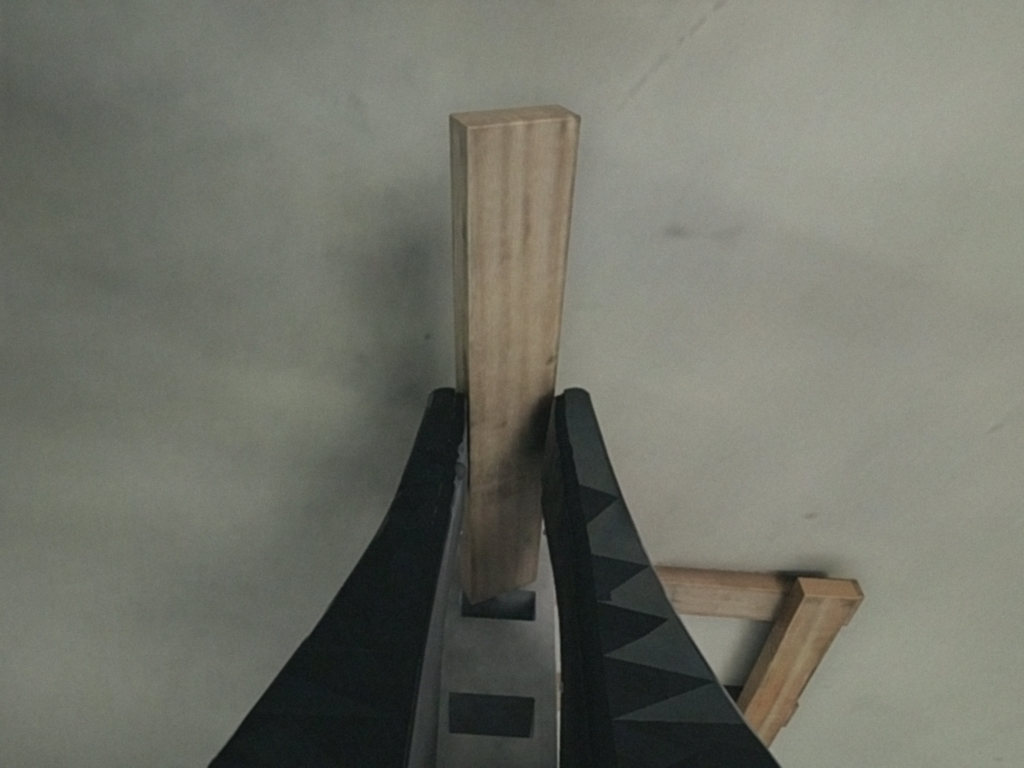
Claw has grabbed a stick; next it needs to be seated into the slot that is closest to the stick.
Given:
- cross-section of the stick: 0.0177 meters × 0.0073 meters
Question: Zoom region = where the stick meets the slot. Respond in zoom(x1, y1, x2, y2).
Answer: zoom(320, 390, 650, 720)
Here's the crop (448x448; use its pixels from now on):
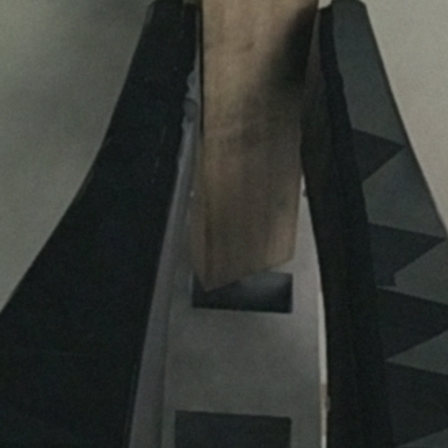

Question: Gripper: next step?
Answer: Twist the stick 27 degrees clockwise, as seen from its back end. Shift the stick 1.6 mm towards the camera. Then guide it straight in.

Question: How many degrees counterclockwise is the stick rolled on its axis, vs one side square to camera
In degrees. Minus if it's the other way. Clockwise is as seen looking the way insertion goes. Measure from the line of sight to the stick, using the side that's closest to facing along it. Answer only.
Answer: 26

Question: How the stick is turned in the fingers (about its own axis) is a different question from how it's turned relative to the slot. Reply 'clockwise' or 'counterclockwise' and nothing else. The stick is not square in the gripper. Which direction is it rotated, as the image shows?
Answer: counterclockwise

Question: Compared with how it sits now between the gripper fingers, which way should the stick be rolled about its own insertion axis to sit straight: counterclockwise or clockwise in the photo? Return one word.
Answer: clockwise

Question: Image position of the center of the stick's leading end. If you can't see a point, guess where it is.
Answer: (242, 260)

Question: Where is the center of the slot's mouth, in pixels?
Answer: (241, 289)

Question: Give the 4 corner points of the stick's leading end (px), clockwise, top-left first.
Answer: (190, 261), (277, 229), (295, 260), (205, 294)

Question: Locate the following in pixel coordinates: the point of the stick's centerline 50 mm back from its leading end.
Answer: (250, 53)

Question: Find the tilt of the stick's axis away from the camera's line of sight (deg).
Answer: 35 degrees

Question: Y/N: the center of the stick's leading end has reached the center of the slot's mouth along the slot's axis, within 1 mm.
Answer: no

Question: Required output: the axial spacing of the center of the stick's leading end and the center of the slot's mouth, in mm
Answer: 6.4 mm

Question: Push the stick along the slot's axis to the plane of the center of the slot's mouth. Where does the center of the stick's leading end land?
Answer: (241, 282)

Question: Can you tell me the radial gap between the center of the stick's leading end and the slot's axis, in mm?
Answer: 1.6 mm
